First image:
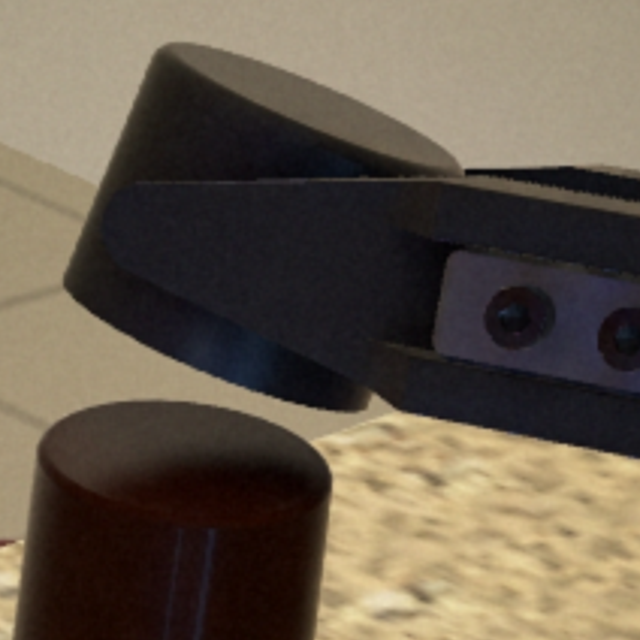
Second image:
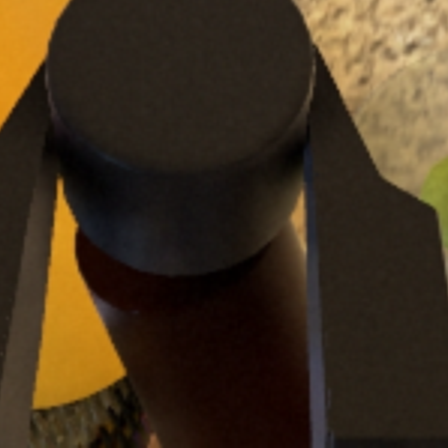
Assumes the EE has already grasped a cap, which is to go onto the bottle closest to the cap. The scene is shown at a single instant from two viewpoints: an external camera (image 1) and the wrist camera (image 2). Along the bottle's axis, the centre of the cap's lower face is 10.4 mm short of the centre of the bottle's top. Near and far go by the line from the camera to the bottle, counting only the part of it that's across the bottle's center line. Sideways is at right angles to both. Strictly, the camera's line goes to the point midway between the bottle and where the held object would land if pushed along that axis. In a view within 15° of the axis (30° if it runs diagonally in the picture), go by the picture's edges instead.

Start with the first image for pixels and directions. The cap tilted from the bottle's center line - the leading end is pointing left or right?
Left
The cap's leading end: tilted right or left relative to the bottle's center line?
Left
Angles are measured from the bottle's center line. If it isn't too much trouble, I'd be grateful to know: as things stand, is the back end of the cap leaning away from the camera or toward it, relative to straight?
Away
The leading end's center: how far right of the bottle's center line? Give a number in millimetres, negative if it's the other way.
1.5
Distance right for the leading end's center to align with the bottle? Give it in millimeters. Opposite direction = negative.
-1.5
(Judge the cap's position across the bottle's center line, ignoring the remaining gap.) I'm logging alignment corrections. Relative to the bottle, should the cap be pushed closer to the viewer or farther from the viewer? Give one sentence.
It should be pushed closer to the viewer.
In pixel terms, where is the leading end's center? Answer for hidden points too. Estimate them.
(216, 341)
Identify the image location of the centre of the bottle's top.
(186, 456)
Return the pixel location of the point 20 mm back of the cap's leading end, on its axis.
(298, 144)
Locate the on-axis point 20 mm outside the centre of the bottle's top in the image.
(210, 258)
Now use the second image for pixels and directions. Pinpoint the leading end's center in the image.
(183, 158)
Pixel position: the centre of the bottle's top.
(175, 215)
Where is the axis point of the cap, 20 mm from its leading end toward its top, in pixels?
(180, 69)
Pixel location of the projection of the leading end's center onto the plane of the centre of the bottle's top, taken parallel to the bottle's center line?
(205, 210)
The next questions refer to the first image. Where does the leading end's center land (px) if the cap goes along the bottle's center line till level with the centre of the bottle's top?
(203, 442)
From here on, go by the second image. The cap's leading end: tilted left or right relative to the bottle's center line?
Left
